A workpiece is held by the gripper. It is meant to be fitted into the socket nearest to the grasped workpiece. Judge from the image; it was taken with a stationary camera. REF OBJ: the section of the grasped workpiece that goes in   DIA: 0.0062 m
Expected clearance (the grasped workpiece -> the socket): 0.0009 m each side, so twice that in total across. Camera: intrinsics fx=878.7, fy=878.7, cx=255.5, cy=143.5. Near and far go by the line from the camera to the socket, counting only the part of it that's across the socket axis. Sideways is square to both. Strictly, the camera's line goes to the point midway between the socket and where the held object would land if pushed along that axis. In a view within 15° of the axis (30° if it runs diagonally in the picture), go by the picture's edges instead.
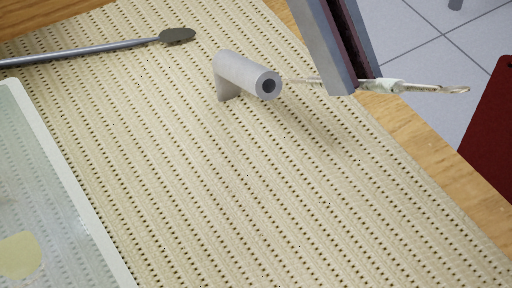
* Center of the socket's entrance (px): (268, 85)
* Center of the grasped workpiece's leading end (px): (281, 80)
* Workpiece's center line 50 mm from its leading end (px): (322, 82)
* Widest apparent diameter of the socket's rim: 15 px
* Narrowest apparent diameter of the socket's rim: 13 px
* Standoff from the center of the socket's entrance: 20.3 mm
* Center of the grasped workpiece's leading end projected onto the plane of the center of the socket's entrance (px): (264, 71)
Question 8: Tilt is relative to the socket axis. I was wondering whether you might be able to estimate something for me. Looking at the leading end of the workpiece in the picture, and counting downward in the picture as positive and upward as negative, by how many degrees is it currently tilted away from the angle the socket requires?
+8°
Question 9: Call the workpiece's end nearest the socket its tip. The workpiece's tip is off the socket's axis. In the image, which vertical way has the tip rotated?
Down
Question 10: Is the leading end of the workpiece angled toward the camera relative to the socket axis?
No
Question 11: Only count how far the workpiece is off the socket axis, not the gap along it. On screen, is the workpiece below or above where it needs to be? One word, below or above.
above
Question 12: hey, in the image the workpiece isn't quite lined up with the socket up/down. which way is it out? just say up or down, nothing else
up
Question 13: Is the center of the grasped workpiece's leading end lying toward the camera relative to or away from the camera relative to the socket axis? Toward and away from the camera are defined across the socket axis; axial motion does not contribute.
Toward
